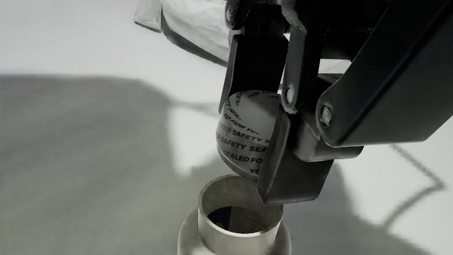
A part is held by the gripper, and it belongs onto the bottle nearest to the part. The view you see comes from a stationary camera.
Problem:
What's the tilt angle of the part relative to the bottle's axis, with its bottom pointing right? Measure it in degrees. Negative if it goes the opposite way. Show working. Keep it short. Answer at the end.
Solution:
Bottom at [262, 154]
10 mm back along its center line: [270, 133]
If it were straight, that would be at [266, 133]
The difference has a component of 3.6 px right
At about 2.68 px/mm, that's 3.6 / 2.68 = 1.3 mm
Its rear end leans asin(1.3 / 10) = 7° that way, so its bottom points left
Answer: -7
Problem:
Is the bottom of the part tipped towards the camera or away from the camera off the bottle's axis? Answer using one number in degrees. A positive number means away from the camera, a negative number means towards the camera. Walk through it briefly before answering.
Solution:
If it were straight, the part would be seen about 51° from end-on
It's seen about 55° from end-on
Its rear end leans 55 - 51 = 4° away from the camera, so its bottom points towards the camera
Answer: -4
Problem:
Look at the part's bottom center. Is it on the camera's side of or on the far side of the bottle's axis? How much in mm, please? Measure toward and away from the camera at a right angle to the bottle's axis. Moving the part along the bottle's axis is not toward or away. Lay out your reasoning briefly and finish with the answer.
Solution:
Bottom at [262, 154], bottle at [240, 202]
Gap along the axis ≈ 14.0 mm
Pushed straight on, it lands at [257, 180]
Its miss has a component of 24.3 px away from the camera
Scale that way ≈ 1.76 px/mm
Offset = 24.3 / 1.76 = 13.8 mm
Answer: Far side, 13.8 mm
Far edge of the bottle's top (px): [246, 174]
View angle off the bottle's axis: 45°
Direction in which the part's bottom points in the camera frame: [-0.23, 0.81, 0.54]
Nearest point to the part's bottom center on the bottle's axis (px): [245, 175]
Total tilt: 9°
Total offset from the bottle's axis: 14.7 mm
